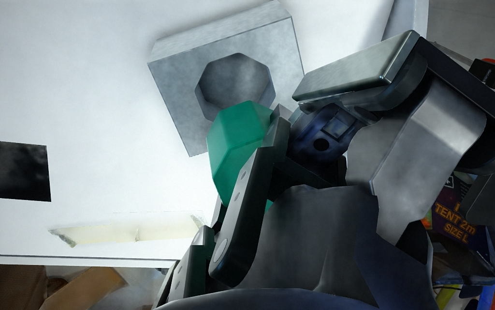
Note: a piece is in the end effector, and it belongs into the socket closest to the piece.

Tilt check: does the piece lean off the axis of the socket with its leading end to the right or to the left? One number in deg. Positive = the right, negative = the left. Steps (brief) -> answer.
Leading end at (246, 137)
10 mm back along its center line: (249, 146)
If it were straight, that would be at (247, 147)
The difference has a component of 1.5 px to the right
At about 2.03 px/mm, that's 1.5 / 2.03 = 0.7 mm
Its tail end leans asin(0.7 / 10) = 4° that way, so its leading end points to the left
Final answer: -4
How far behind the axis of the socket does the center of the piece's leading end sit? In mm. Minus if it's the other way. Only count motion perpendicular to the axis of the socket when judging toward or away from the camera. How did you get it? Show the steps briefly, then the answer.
Leading end at (246, 137), socket at (236, 93)
Gap along the axis ≈ 16.4 mm
Pushed straight in, it lands at (243, 123)
Its miss has a component of 30.3 px away from the viewer
Scale that way ≈ 1.69 px/mm
Offset = 30.3 / 1.69 = 17.9 mm
Final answer: 17.9
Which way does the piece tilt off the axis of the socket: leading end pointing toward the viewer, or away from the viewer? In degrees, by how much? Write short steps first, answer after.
If it were straight, the piece would be seen about 30° from end-on
It's seen about 28° from end-on
Its tail end leans 30 - 28 = 2° toward the viewer, so its leading end points away from the viewer
Final answer: away, 2°
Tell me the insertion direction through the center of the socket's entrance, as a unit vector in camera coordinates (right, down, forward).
[-0.10, -0.52, 0.85]
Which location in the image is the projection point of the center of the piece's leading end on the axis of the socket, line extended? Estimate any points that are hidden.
(238, 106)
